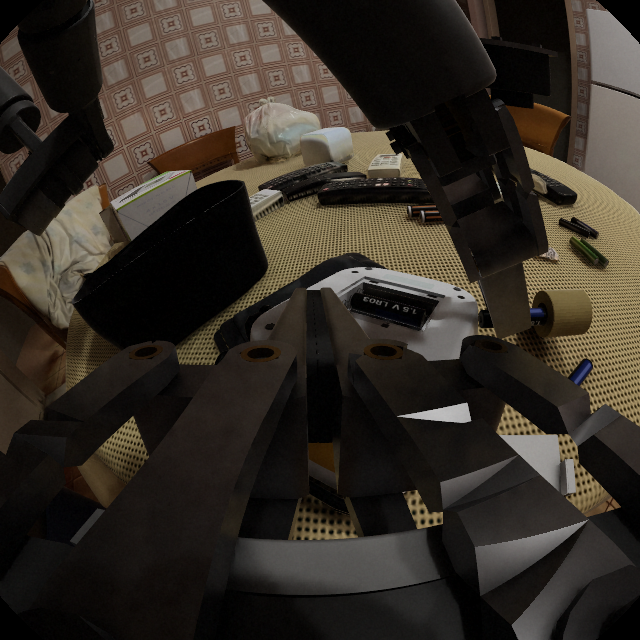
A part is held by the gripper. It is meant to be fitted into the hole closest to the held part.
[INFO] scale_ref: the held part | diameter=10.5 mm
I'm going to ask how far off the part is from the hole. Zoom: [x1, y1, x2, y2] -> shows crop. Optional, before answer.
[500, 260, 600, 360]
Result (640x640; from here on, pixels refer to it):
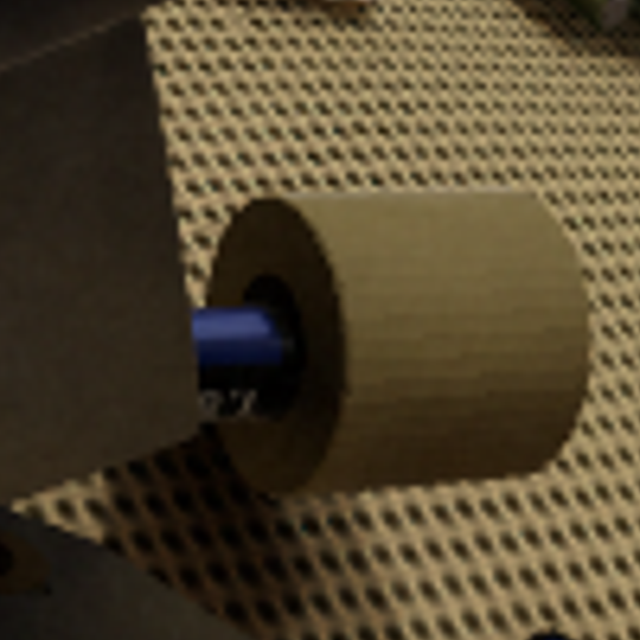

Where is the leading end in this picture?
(273, 361)

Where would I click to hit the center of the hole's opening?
(269, 346)

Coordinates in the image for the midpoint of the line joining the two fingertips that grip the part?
(52, 351)

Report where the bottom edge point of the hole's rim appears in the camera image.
(272, 420)

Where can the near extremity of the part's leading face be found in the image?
(301, 360)

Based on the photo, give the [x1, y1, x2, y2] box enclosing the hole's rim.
[235, 272, 305, 420]

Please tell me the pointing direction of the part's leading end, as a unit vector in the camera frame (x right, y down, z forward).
[0.98, -0.04, -0.21]

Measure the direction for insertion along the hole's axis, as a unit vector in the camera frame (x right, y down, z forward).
[0.98, -0.05, -0.22]

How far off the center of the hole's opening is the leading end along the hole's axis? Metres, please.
0.0021 m

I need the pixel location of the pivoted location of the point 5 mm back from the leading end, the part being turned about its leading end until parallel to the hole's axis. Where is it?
(232, 364)

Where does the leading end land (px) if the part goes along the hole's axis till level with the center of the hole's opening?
(291, 360)
